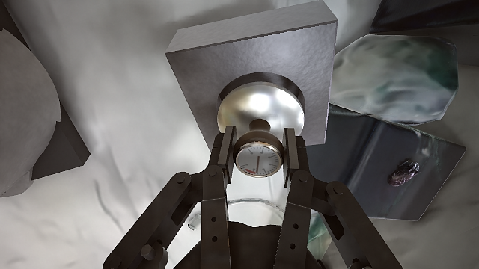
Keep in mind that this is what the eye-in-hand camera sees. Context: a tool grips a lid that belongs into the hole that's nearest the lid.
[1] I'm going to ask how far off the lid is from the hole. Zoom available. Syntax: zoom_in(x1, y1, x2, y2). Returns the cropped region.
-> zoom_in(190, 60, 340, 210)
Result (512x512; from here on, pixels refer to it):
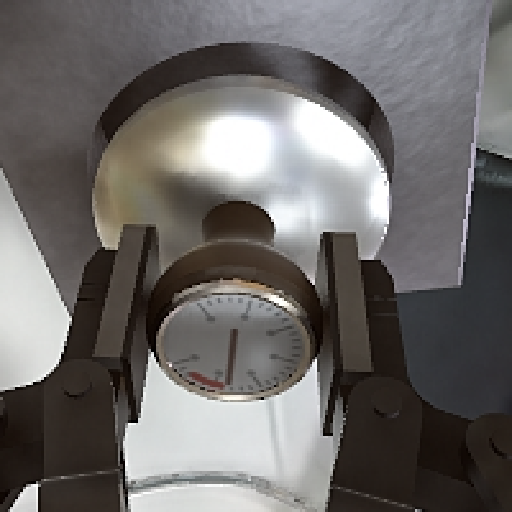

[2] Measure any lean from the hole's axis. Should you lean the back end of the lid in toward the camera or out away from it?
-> away

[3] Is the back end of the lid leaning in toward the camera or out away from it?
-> toward

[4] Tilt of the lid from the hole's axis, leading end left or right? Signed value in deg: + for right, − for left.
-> 3

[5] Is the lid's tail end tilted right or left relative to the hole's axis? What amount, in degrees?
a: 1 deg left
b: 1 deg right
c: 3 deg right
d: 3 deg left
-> d

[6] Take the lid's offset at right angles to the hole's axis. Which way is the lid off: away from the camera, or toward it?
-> away

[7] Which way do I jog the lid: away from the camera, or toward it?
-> toward

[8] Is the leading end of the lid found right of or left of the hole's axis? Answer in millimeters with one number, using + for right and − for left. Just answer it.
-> -0.3
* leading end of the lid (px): [239, 210]
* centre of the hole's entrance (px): [238, 177]
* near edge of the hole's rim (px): [231, 42]
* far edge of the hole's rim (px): [243, 279]
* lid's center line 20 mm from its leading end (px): [236, 260]
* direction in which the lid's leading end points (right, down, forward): [0.10, -0.62, 0.78]
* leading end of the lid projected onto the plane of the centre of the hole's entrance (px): [238, 189]
